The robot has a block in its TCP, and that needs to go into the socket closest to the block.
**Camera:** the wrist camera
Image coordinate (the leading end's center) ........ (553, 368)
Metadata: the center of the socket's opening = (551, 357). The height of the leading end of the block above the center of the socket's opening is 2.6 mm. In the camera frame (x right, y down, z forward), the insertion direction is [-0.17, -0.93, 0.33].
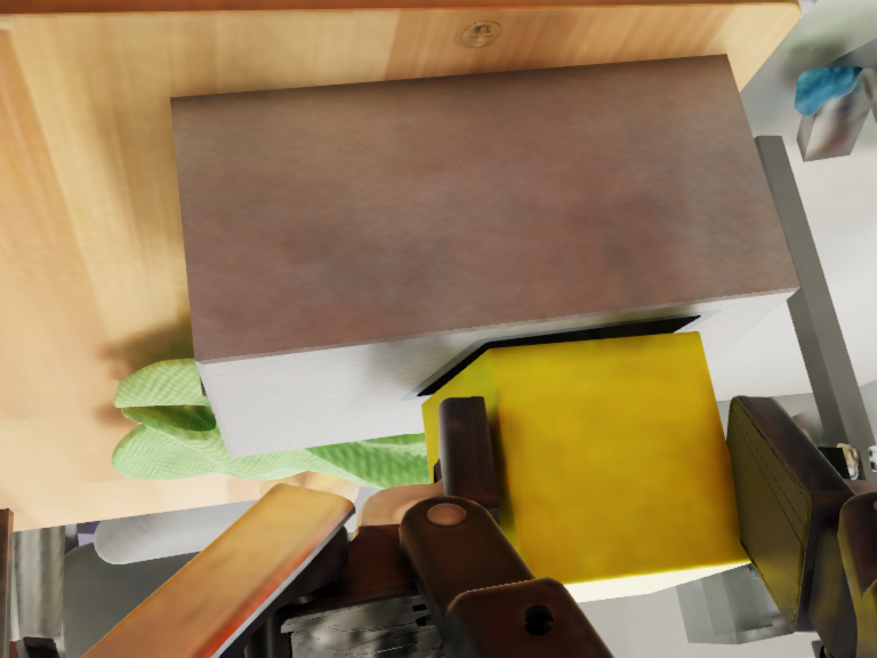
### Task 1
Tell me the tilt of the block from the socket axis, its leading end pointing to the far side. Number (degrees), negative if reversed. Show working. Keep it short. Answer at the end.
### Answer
If it were straight, the block would be seen about 75° from end-on
It's seen about 71° from end-on
Its tail end leans 75 - 71 = 4° to the near side, so its leading end points to the far side
So: 4
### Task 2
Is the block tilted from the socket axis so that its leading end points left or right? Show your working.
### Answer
Leading end at (553, 368)
30 mm back along its center line: (584, 528)
If it were straight, that would be at (589, 528)
The difference has a component of 4.6 px left
At about 5.71 px/mm, that's 4.6 / 5.71 = 0.8 mm
Its tail end leans asin(0.8 / 30) = 2° that way, so its leading end points right
So: Right
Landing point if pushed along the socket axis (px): (550, 355)
